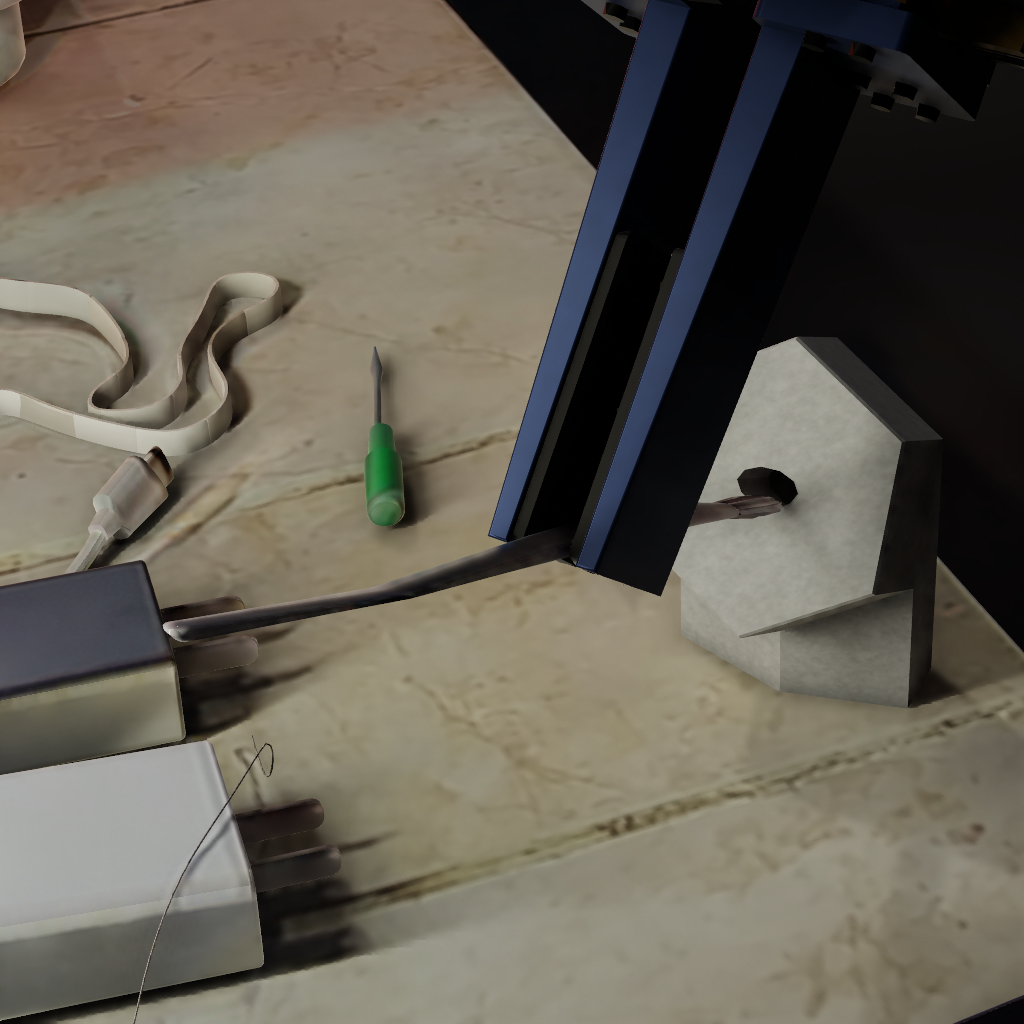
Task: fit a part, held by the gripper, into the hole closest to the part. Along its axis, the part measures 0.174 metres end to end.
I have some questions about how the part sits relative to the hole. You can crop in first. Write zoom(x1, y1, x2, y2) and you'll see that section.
zoom(700, 430, 850, 580)
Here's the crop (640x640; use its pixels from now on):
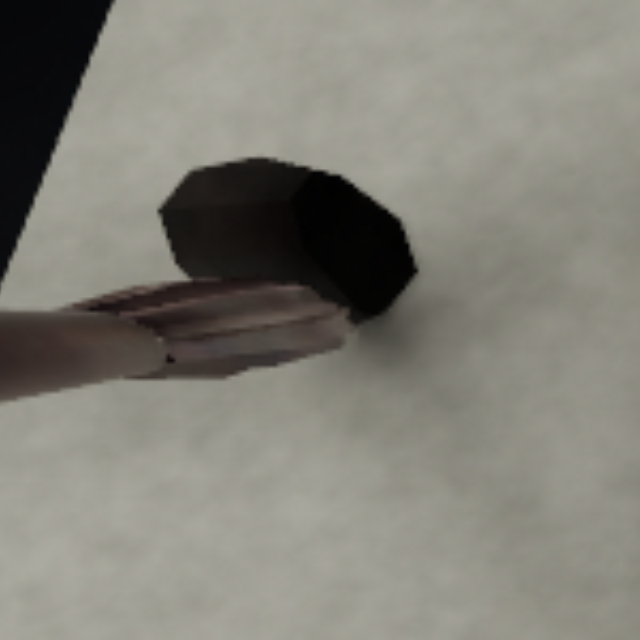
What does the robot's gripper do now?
Swing the part's back end 3 deg toward the top of the picture, pivoting on its leading end. Shift the part 2.5 mm toward the top of the picture. Then push it straight in.
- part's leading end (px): (297, 309)
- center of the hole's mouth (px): (285, 250)
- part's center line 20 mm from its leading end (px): (80, 357)
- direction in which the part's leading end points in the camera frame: [0.51, -0.10, 0.86]
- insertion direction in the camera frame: [0.49, -0.04, 0.87]
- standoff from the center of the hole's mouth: 1.0 mm
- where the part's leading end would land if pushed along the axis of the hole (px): (307, 308)
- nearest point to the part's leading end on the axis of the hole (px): (275, 251)
